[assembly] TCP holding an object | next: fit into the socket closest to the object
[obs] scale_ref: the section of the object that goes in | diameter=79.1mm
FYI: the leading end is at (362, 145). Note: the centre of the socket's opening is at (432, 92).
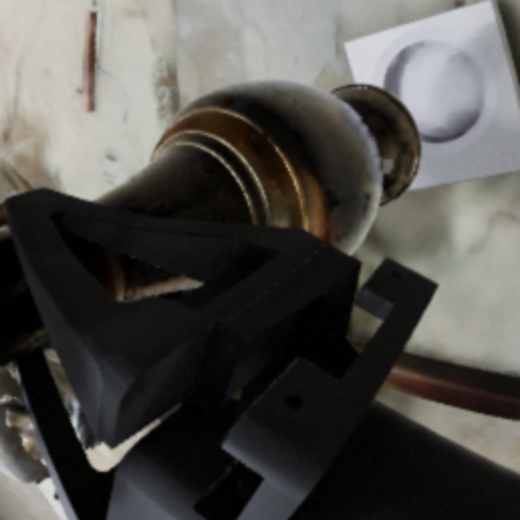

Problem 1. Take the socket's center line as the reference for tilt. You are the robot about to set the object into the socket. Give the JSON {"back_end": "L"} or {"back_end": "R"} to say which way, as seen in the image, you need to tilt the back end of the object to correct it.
{"back_end": "R"}
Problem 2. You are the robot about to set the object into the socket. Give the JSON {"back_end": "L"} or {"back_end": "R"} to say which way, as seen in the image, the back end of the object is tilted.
{"back_end": "L"}
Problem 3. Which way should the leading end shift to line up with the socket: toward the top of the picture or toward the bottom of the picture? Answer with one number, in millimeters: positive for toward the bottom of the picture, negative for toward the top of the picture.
-18.6
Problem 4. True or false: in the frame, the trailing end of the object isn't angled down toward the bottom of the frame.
True
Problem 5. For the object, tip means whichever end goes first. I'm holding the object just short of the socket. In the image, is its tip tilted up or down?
Down
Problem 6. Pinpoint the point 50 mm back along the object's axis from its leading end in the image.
(325, 162)
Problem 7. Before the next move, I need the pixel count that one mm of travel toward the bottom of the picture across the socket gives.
1.3
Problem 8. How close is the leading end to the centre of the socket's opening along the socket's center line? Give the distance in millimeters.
Unclear from this far: roughly 71 to 112 mm. A closer look would help.
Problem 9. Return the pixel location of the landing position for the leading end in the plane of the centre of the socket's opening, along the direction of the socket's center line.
(403, 112)
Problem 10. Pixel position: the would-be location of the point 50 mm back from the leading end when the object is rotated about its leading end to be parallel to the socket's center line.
(331, 170)
